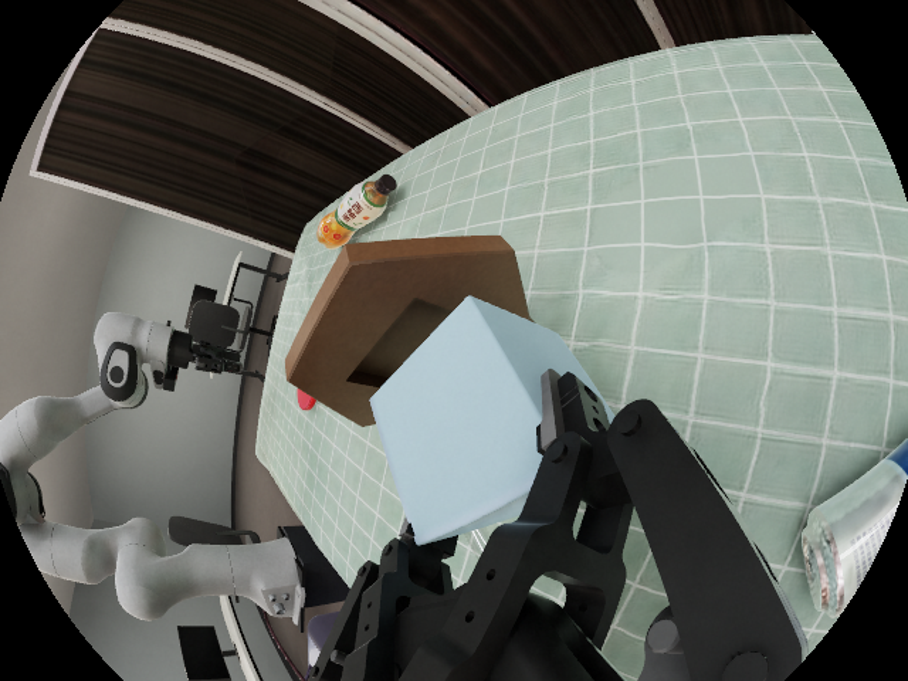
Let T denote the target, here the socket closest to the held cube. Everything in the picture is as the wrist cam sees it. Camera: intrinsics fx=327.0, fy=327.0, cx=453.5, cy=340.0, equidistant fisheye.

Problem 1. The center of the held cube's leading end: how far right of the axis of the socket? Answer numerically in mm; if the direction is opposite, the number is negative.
18
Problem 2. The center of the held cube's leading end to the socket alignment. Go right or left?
Left
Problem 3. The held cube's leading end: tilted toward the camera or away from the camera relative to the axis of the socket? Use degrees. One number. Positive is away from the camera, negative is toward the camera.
-1
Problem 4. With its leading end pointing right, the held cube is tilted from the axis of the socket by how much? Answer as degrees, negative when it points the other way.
1
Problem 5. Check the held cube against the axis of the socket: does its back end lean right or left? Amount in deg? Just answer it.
Left, 1°
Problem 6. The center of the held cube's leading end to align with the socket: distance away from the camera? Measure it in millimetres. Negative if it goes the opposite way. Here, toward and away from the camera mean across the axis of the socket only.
27
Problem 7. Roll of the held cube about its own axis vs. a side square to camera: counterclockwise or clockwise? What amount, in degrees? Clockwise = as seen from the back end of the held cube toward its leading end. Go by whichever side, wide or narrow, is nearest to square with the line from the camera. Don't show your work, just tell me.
Counterclockwise, 34°
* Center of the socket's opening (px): (423, 356)
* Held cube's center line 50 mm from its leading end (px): (513, 461)
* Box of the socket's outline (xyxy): [343, 294, 500, 397]
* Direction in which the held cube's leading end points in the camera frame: [-0.36, -0.73, 0.58]
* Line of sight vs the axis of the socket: 53°
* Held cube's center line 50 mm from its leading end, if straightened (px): (515, 460)
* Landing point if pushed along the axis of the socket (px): (440, 315)
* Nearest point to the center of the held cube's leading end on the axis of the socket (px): (444, 406)
